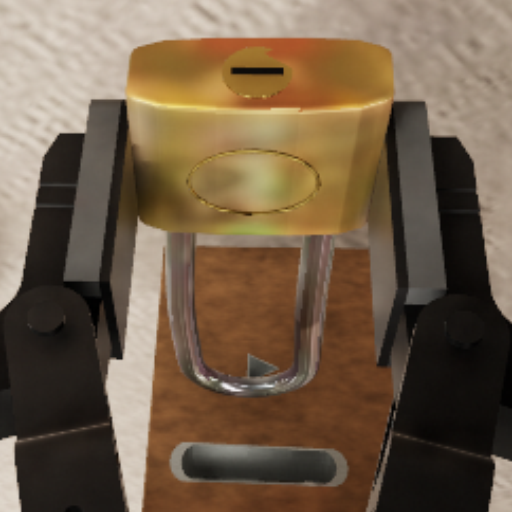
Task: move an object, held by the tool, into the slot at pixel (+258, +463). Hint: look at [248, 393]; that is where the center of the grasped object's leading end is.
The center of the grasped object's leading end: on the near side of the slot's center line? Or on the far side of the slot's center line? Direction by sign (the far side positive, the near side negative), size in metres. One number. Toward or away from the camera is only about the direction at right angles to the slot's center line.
0.011
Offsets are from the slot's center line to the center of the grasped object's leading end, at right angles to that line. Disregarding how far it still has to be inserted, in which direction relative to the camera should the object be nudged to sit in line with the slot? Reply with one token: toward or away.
toward
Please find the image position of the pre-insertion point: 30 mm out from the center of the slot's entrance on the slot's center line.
[263, 385]
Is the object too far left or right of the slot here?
left
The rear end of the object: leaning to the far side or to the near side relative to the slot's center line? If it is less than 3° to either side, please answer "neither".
Near side
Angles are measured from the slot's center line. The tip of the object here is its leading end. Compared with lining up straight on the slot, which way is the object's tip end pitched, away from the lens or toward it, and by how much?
Away from the lens, 9°
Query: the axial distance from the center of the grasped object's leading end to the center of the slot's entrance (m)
0.012 m
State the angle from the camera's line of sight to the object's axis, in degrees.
28°
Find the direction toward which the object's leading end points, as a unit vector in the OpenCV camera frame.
[0.07, 0.54, 0.84]
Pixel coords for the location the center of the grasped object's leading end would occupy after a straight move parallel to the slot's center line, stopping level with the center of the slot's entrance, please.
[246, 424]
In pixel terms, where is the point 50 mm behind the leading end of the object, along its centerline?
[252, 268]
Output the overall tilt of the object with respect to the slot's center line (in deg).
9°
